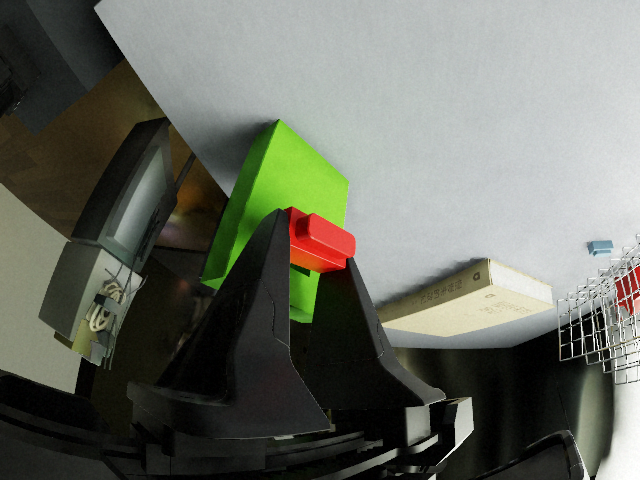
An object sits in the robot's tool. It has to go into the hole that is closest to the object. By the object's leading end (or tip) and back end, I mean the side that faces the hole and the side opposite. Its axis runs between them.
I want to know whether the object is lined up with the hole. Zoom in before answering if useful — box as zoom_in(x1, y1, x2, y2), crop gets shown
zoom_in(210, 140, 410, 340)
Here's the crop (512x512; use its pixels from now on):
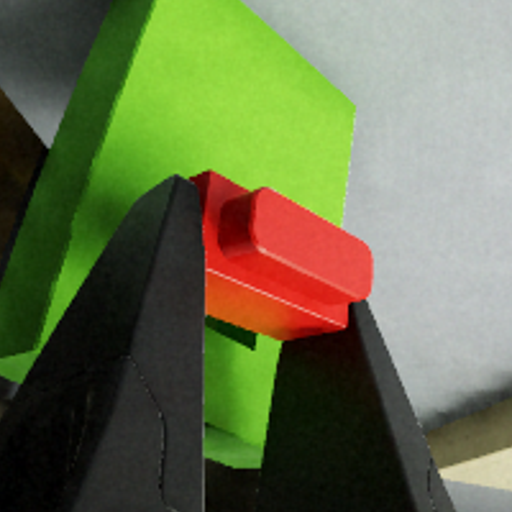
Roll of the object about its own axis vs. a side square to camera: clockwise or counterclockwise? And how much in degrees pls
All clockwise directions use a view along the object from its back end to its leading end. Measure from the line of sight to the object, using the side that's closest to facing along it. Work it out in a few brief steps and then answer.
Across its leading end, its midline runs from (210, 316) to (221, 232)
Square to the camera, that would run from (228, 317) to (204, 230)
So it's rolled about 30° clockwise
Final answer: Clockwise, 30°
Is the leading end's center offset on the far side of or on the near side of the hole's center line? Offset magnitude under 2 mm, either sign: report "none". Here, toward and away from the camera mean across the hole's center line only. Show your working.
Leading end at (216, 273), hole at (199, 277)
Gap along the axis ≈ 13.4 mm
Pushed straight in, it lands at (164, 288)
Its miss has a component of 35.8 px to the near side
Scale that way ≈ 4.08 px/mm
Offset = 35.8 / 4.08 = 8.8 mm
Final answer: Near side
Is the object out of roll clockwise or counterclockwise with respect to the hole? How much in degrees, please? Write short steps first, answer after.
Across its leading end, its midline runs from (210, 316) to (221, 232)
Matched to the hole, that would run from (206, 315) to (225, 235)
So it's rolled about 7° counterclockwise
Final answer: Counterclockwise, 7°
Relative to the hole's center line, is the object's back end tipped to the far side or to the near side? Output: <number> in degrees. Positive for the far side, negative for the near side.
-1
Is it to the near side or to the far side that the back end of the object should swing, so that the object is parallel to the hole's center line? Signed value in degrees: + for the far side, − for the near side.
1
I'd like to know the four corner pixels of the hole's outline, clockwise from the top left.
(139, 196), (267, 277), (254, 351), (115, 277)
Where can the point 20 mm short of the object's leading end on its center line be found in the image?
(308, 248)
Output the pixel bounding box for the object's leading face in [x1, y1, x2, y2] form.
[128, 196, 287, 342]
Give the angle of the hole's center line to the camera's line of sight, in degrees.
44°
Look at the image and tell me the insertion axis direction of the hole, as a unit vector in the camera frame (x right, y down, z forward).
[-0.74, 0.21, 0.64]
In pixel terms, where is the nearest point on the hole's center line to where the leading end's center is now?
(250, 262)
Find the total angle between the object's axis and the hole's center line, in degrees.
1°
